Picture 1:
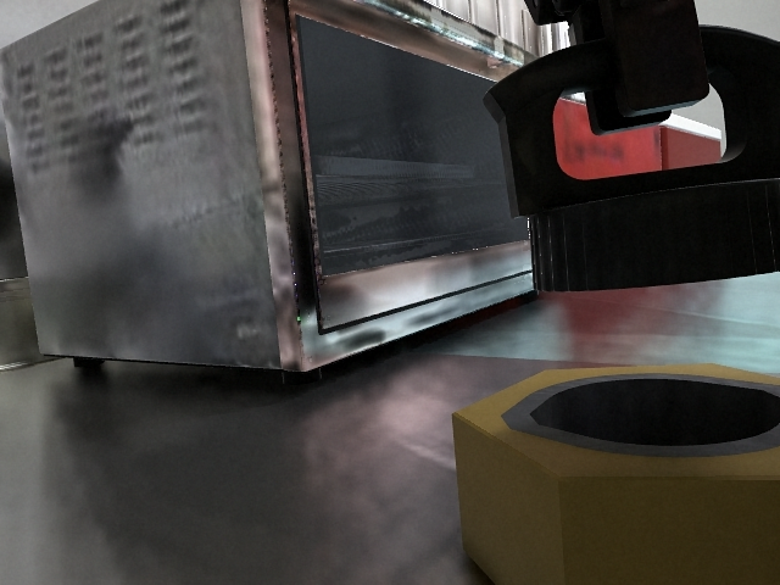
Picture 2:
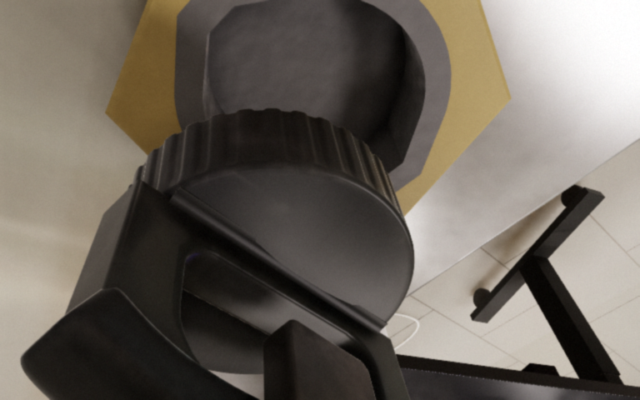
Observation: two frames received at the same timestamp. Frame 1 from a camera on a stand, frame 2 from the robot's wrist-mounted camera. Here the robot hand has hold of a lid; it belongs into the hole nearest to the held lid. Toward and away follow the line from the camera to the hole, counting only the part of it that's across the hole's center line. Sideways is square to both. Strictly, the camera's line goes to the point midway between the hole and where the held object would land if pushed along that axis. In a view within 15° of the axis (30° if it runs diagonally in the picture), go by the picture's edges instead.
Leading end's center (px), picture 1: [657, 277]
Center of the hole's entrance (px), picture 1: [654, 406]
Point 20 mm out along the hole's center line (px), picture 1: [650, 345]
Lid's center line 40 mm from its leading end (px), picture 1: [642, 135]
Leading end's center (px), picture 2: [264, 225]
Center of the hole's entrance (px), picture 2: [316, 106]
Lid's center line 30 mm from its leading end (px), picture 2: [270, 315]
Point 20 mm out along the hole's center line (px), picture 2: [324, 141]
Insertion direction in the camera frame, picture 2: [-0.11, -0.65, 0.75]
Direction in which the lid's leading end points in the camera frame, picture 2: [-0.13, -0.60, 0.79]
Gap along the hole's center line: 4.37 cm
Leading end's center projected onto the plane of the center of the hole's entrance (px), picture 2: [261, 133]
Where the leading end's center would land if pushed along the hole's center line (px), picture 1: [665, 427]
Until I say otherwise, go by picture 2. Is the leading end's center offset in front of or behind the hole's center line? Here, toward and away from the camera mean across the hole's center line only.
Behind
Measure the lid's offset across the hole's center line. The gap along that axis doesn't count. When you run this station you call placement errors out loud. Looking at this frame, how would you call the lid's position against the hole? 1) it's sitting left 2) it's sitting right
1
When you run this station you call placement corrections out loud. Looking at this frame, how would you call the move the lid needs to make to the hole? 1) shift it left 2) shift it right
2
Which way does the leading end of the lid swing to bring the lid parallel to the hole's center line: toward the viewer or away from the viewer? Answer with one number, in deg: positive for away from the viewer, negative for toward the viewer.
-3
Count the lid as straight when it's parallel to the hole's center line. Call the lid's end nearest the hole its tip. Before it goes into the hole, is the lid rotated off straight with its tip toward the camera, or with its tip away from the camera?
It's rotated with its tip away from the camera.
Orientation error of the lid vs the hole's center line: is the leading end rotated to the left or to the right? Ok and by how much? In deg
Left, 1 degree
